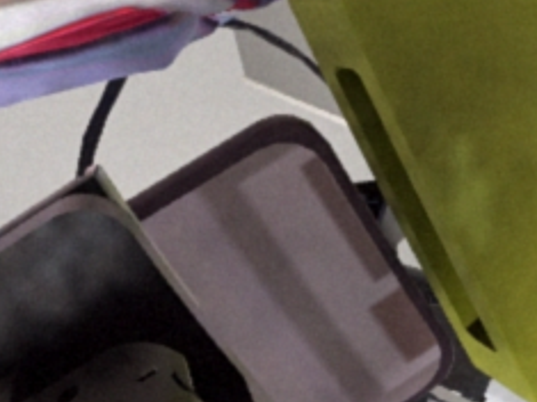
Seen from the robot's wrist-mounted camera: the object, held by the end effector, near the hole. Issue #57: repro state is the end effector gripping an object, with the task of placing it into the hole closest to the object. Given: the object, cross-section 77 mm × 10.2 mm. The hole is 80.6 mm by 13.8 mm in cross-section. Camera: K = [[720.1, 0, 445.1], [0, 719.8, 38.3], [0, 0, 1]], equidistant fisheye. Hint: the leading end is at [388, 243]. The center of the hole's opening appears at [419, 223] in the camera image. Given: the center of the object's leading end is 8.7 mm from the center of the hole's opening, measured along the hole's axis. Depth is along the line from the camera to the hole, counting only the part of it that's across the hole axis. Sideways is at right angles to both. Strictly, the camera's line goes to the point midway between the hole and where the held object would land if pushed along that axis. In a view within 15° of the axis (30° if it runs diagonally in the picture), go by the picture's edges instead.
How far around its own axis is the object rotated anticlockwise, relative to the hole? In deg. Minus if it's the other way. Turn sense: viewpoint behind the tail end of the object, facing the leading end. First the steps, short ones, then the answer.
Across its leading end, its midline runs from [314, 119] to [453, 344]
Matched to the hole, that would run from [315, 120] to [451, 342]
So it's rolled about 2° anticlockwise
So: +2
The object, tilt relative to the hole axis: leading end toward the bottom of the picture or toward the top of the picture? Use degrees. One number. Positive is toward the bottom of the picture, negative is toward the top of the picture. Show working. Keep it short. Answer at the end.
Leading end at [388, 243]
30 mm back along its center line: [274, 316]
If it were straight, that would be at [277, 321]
The difference has a component of 6.0 px toward the top of the picture
At about 4.67 px/mm, that's 6.0 / 4.67 = 1.3 mm
Its tail end leans asin(1.3 / 30) = 2° that way, so its leading end points toward the bottom of the picture
So: +2
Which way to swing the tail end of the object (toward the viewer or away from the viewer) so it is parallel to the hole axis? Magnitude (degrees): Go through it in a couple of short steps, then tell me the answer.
If it were straight, the object would be seen about 76° from end-on
It's seen about 86° from end-on
Its tail end leans 86 - 76 = 10° away from the viewer, so its leading end points toward the viewer
So: 10 deg toward
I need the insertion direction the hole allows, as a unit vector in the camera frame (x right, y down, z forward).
[0.76, -0.47, 0.45]
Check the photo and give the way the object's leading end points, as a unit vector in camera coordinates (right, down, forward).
[0.82, -0.50, 0.29]
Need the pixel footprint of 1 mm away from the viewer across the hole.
1.3
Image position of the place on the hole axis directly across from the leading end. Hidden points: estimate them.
[389, 245]
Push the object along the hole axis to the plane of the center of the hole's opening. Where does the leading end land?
[419, 222]
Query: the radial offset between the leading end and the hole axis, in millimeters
0.3
